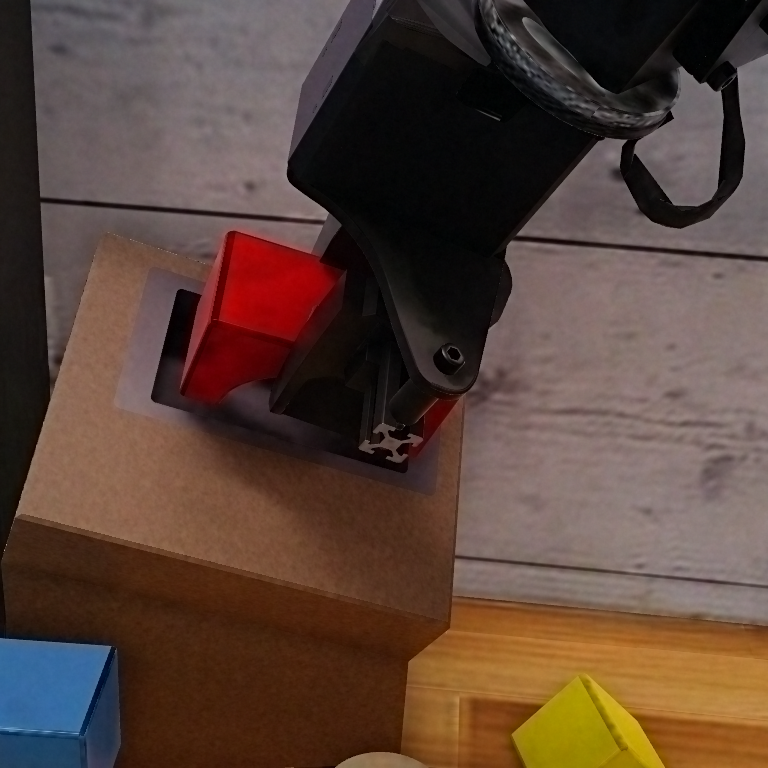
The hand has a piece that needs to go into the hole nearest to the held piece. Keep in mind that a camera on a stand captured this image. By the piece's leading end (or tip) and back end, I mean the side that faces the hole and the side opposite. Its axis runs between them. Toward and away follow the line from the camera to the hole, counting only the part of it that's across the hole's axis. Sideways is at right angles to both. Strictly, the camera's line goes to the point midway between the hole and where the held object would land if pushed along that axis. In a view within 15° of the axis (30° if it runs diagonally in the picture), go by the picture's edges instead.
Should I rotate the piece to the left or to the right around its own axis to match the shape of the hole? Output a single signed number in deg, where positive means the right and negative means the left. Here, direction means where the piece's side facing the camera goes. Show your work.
Across its leading end, its midline runs from (188, 347) to (419, 412)
Matched to the hole, that would run from (188, 346) to (419, 413)
So it's rolled about 0°
So: 0
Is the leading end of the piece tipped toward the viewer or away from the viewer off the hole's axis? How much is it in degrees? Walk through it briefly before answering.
Leading end at (306, 380)
10 mm back along its center line: (319, 357)
If it were straight, that would be at (320, 360)
The difference has a component of 1.7 px away from the viewer
At about 3.28 px/mm, that's 1.7 / 3.28 = 0.5 mm
Its back end leans asin(0.5 / 10) = 3° that way, so its leading end points toward the viewer
So: 3 degrees toward
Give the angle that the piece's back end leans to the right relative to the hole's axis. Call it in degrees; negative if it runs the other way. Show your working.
Leading end at (306, 380)
10 mm back along its center line: (319, 357)
If it were straight, that would be at (320, 360)
The difference has a component of 1.8 px to the left
At about 4.14 px/mm, that's 1.8 / 4.14 = 0.4 mm
Its back end leans asin(0.4 / 10) = 2° that way, so its leading end points to the right
So: -2
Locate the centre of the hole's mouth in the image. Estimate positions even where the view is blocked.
(291, 380)
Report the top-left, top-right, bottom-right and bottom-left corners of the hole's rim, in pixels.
(177, 287), (417, 362), (407, 474), (149, 400)
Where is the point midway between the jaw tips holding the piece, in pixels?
(327, 362)
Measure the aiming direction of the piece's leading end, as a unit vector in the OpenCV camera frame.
[-0.36, 0.55, 0.75]
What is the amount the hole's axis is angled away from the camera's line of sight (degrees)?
36
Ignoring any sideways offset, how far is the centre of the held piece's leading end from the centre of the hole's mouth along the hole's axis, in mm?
2.6 mm
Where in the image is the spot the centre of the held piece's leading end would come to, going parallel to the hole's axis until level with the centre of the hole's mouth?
(303, 385)
